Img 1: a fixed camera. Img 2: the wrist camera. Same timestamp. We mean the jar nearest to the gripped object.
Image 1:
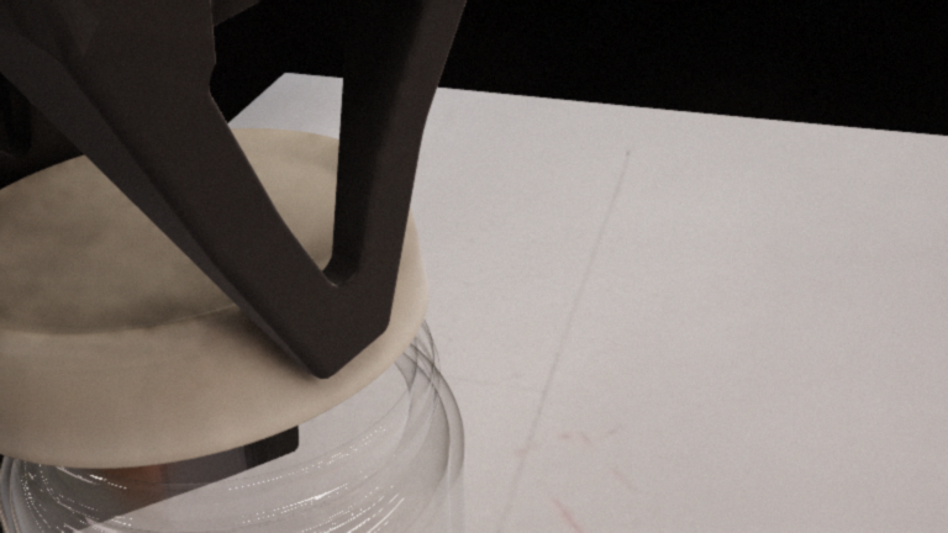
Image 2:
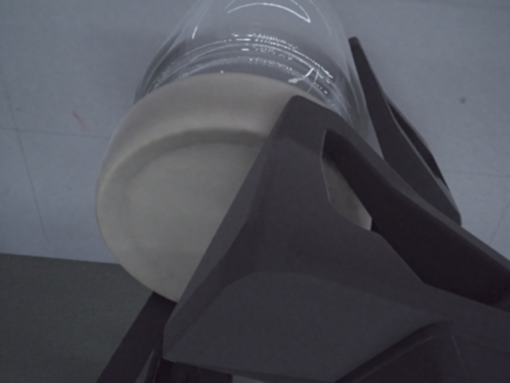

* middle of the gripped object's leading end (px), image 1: [191, 315]
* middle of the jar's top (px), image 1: [226, 351]
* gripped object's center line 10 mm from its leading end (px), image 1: [179, 266]
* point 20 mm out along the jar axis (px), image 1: [212, 253]
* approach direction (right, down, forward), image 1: [0.00, 0.86, 0.51]
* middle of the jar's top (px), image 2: [244, 167]
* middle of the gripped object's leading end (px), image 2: [237, 193]
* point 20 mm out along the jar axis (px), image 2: [237, 204]
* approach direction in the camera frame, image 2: [0.07, -0.58, 0.81]
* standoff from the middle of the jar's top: 6 mm
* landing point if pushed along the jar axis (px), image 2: [238, 183]
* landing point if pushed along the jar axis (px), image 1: [195, 341]
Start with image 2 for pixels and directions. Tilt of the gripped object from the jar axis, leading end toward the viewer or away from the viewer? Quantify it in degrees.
5.0 degrees toward
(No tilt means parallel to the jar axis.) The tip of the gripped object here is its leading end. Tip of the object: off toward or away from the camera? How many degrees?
Toward, 5.0°
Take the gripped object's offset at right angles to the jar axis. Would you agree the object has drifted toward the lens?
No
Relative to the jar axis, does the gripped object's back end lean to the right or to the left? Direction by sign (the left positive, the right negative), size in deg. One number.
0.1
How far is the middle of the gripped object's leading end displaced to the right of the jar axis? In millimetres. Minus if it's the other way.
-1
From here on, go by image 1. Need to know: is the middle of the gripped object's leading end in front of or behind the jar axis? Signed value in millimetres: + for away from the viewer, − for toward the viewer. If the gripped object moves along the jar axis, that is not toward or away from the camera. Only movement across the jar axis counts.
5
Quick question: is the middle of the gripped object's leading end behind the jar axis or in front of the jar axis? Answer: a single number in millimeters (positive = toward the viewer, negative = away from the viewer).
-5
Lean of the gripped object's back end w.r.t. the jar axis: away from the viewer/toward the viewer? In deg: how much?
3.0 degrees away
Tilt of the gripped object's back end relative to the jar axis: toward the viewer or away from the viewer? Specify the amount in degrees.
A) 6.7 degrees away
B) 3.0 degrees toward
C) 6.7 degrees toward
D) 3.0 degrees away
D
